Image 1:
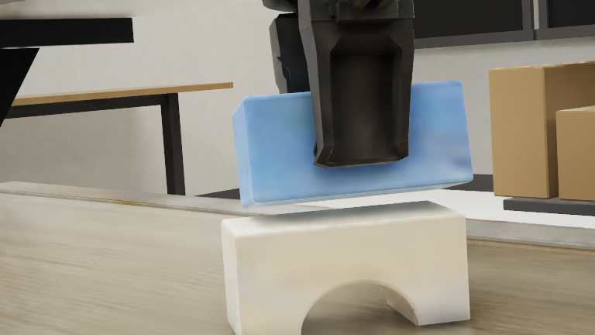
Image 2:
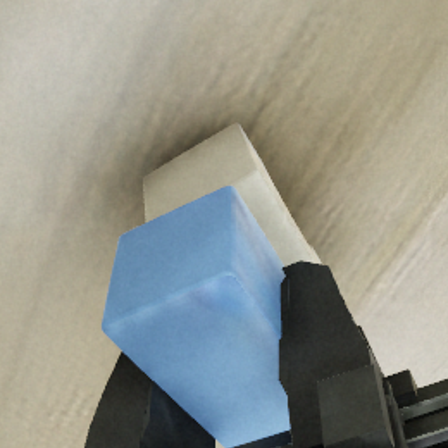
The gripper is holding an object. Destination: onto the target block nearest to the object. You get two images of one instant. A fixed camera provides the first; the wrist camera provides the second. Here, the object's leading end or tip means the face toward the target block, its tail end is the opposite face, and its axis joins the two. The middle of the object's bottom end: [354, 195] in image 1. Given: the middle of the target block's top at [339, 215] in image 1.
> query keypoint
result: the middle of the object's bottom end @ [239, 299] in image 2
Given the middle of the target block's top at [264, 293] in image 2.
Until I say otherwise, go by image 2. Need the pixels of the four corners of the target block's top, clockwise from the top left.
[144, 237], [260, 169], [360, 338], [268, 386]
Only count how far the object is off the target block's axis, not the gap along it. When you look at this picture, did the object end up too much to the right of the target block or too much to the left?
left
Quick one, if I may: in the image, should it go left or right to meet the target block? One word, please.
right
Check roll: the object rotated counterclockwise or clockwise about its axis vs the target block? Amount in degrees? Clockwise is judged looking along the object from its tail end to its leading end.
0.5° clockwise
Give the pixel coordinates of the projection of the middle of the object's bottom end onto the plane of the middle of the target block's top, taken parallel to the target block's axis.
[236, 287]
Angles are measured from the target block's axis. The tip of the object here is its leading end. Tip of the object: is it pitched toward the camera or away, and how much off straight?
Toward, 3.2°
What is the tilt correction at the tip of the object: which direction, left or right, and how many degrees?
Left, 10.0°
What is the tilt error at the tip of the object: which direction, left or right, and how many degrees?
Right, 10.0°
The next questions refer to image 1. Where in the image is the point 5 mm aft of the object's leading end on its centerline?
[352, 177]
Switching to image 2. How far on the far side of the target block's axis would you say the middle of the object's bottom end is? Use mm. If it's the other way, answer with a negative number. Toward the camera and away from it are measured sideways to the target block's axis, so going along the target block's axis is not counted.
-4.4
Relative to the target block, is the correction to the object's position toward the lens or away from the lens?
Away from the lens
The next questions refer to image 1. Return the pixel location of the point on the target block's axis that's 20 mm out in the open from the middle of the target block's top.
[335, 142]
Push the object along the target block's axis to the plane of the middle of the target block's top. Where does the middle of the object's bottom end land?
[355, 211]
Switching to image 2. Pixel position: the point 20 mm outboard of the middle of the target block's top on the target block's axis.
[283, 347]
